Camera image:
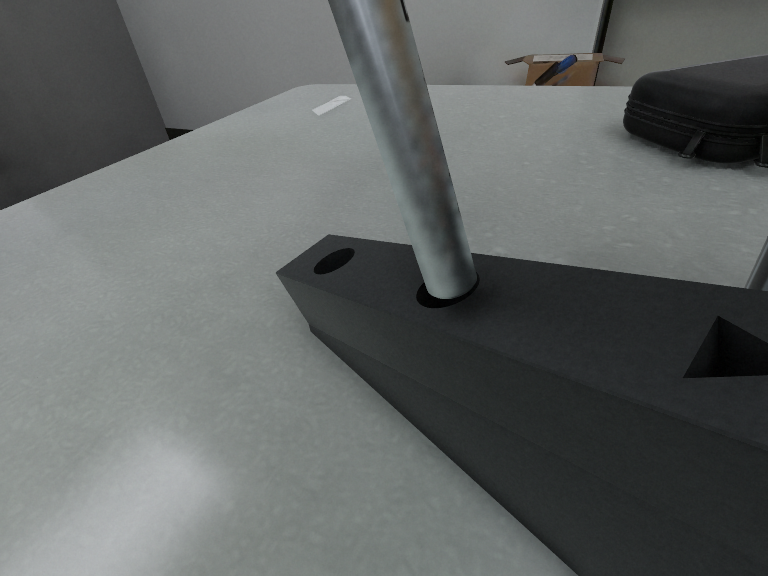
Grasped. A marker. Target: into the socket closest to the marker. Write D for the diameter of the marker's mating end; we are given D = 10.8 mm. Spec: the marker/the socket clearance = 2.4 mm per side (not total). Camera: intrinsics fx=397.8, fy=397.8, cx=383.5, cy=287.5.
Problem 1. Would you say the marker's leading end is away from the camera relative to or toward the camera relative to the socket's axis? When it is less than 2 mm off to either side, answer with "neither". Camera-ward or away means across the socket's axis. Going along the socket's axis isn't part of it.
Toward
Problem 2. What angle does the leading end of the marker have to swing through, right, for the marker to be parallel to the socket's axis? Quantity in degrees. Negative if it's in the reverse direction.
4
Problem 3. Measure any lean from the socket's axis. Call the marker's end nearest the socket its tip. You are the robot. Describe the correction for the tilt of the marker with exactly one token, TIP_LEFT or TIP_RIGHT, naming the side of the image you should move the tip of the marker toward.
TIP_RIGHT
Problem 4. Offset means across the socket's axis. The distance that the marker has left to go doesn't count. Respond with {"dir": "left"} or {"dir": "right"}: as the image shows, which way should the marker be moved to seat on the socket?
{"dir": "left"}
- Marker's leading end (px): x=452, y=286
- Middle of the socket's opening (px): x=447, y=286
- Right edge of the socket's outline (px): x=478, y=274
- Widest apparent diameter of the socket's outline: 67 px
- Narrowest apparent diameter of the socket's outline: 35 px
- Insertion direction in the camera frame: [0.39, 0.79, 0.48]
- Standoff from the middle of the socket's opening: 4.9 mm
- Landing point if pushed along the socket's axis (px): x=459, y=303
